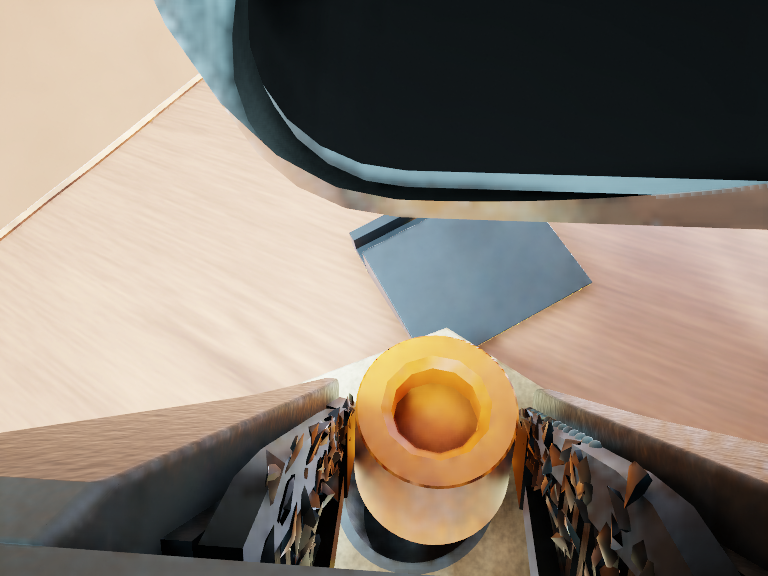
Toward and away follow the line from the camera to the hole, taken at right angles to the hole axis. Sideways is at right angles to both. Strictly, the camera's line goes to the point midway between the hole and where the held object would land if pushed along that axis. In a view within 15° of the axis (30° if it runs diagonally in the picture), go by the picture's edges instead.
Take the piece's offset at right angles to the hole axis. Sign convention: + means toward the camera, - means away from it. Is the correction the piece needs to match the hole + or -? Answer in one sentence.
The correction is -.

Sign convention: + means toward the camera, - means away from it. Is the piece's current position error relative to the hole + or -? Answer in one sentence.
The error is +.

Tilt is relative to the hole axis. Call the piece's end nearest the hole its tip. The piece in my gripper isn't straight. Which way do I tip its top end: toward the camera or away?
Away from the camera.

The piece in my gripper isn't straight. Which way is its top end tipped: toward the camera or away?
Toward the camera.

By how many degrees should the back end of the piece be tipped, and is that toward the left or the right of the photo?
8°, toward the left.

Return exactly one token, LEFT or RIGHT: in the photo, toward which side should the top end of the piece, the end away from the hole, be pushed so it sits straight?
LEFT

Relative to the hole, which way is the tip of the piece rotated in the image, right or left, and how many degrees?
Left, 8 degrees

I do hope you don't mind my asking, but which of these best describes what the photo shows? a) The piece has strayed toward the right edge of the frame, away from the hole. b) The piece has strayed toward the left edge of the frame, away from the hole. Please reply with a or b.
a

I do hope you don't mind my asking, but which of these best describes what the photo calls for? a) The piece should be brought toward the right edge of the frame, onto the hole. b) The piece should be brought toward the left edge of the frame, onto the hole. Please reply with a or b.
b

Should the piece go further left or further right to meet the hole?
left
